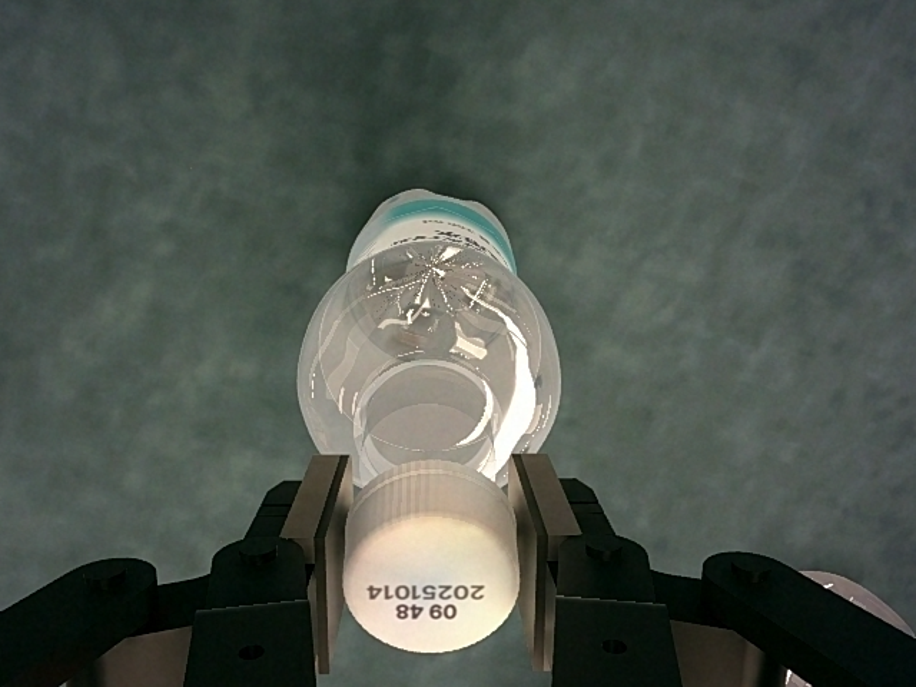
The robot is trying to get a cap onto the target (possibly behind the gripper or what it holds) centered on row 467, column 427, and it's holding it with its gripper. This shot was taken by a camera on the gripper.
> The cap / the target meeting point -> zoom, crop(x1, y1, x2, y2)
crop(260, 327, 620, 687)
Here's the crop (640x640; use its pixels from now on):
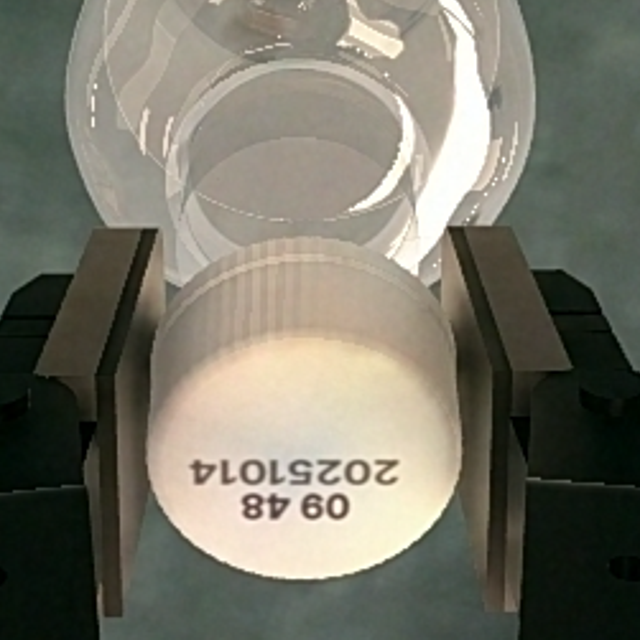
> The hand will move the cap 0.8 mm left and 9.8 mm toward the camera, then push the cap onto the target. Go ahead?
No. Swing the cap's rear end 6 deg toward the camera, pivoting on its leading end. Then make that move, and guide it straight on.
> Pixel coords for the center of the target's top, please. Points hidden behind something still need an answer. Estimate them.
[298, 250]
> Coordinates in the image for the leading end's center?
[304, 364]
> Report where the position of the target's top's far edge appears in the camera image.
[296, 358]
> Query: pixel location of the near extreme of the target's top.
[299, 136]
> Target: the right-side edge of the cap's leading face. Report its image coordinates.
[456, 365]
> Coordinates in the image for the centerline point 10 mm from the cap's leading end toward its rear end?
[304, 430]
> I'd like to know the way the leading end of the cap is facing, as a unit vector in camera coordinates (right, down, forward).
[-0.03, -0.42, 0.91]
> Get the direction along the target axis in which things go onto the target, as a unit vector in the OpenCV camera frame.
[-0.02, -0.31, 0.95]
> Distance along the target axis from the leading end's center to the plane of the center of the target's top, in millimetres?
5.8 mm
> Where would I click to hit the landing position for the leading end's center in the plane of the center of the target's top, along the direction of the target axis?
[304, 335]
